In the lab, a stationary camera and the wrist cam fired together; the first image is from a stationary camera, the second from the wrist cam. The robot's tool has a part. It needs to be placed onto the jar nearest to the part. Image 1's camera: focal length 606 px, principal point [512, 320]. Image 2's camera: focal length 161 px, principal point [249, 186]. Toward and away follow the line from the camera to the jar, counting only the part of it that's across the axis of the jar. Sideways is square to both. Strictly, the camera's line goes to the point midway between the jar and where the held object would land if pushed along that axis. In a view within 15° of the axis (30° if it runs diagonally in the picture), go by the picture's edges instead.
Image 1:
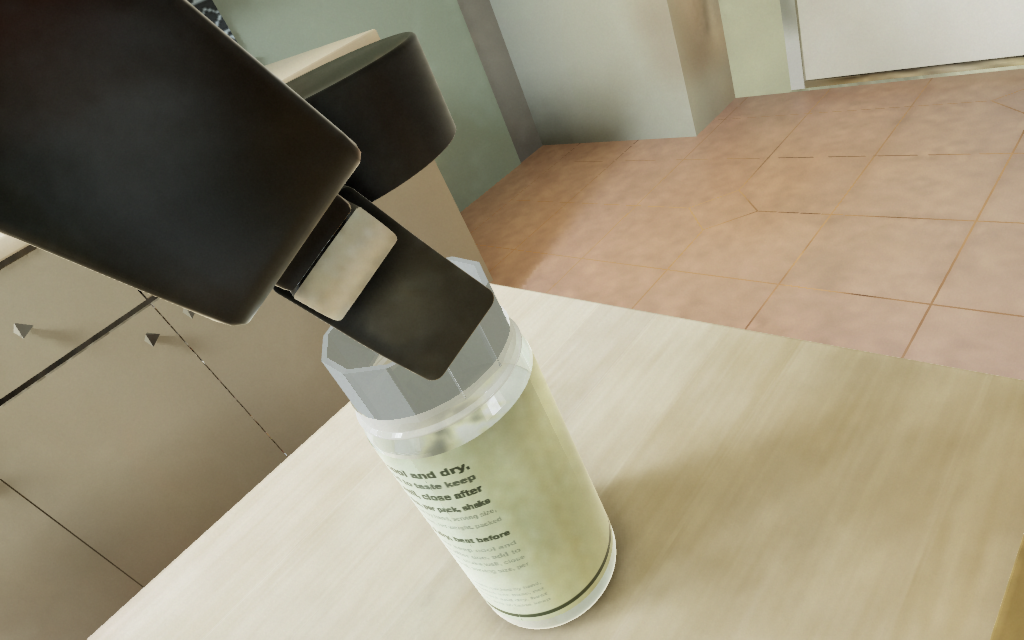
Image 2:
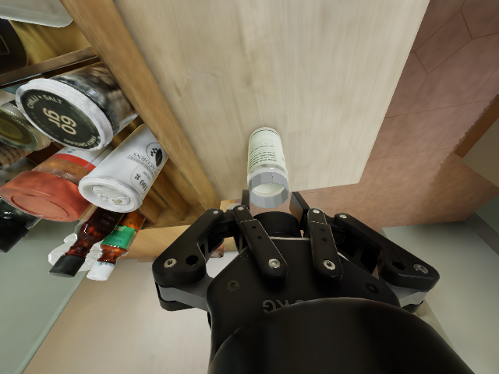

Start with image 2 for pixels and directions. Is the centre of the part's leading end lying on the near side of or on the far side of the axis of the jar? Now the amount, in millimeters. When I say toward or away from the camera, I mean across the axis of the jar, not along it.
5.3 mm to the far side
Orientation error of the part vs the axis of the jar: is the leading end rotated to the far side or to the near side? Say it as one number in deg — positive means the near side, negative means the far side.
0
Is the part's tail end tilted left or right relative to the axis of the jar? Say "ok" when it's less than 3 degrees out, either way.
ok
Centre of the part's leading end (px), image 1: [351, 178]
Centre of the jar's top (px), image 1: [402, 309]
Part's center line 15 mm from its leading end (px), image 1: [313, 110]
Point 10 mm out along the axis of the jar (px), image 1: [382, 275]
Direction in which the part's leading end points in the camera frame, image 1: [0.36, 0.77, 0.52]
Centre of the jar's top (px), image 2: [268, 196]
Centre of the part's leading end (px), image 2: [271, 225]
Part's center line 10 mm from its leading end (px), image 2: [272, 236]
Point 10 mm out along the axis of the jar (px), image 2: [269, 204]
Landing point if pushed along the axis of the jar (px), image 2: [269, 199]
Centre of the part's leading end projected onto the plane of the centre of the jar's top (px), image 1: [418, 296]
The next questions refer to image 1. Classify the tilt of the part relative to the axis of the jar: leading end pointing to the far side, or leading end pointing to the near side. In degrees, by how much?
0 degrees
